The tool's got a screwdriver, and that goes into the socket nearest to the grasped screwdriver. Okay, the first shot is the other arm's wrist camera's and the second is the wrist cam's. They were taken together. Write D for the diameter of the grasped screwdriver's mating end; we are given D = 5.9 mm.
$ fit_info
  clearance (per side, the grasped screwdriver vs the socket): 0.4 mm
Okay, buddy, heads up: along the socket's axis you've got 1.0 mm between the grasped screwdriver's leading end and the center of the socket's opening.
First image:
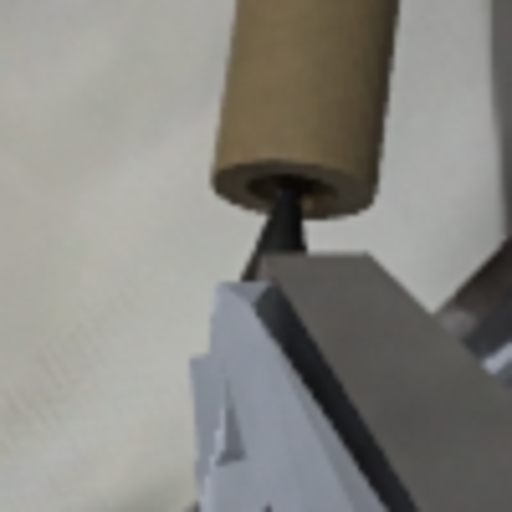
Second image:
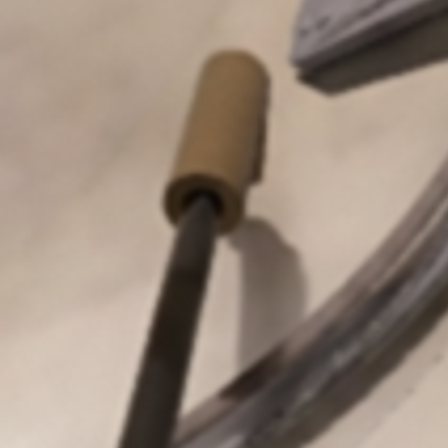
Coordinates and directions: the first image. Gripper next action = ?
Tilt the screwdriver's tail end 7° farther from the camera, pivoting on its leading end. Shift the screwdriver 2.0 mm farther from the camera. Then slide it straight in.
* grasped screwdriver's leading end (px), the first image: [289, 194]
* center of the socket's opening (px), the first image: [291, 191]
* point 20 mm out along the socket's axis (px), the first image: [258, 447]
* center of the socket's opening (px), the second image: [202, 207]
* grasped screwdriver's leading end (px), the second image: [205, 200]
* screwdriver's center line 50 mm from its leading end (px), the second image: [158, 393]
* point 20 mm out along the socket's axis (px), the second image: [182, 287]
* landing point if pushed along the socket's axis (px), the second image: [206, 197]
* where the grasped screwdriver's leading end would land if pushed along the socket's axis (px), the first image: [290, 181]
